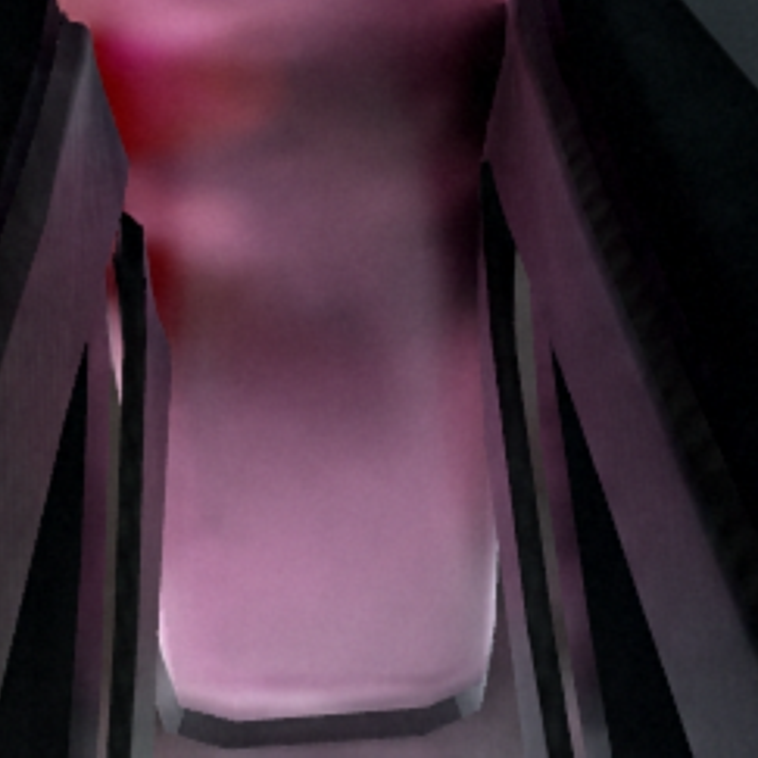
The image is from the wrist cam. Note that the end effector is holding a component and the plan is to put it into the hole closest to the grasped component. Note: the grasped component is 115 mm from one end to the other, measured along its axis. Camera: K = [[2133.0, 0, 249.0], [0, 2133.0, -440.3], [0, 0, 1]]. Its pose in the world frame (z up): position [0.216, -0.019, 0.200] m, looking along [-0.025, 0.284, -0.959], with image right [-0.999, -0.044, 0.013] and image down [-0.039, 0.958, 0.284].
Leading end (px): [326, 626]
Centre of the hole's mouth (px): [317, 632]
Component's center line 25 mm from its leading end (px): [312, 416]
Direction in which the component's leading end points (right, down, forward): [0.05, 0.77, 0.63]
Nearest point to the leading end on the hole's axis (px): [317, 626]
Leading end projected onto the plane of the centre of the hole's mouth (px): [327, 632]
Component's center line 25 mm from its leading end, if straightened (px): [322, 456]
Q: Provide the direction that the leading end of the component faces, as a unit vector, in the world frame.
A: [-0.10, 0.92, -0.38]
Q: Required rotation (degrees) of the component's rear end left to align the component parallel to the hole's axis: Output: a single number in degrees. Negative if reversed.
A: -1
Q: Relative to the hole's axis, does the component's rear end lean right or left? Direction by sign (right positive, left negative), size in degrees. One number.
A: -1
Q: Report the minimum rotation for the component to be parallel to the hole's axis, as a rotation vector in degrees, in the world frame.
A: [-5, -1, -1]
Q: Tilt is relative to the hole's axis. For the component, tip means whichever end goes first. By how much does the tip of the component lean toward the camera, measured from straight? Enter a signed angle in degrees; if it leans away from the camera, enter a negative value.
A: 5°
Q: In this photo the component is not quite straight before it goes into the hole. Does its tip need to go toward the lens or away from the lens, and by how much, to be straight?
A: Away from the lens, 5°
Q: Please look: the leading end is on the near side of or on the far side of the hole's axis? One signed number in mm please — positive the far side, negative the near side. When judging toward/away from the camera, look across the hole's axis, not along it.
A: 0.0
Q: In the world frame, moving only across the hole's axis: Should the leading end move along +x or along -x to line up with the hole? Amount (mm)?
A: 0.6 mm +x
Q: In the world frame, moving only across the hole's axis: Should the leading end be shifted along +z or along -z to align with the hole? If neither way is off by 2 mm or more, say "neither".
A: neither
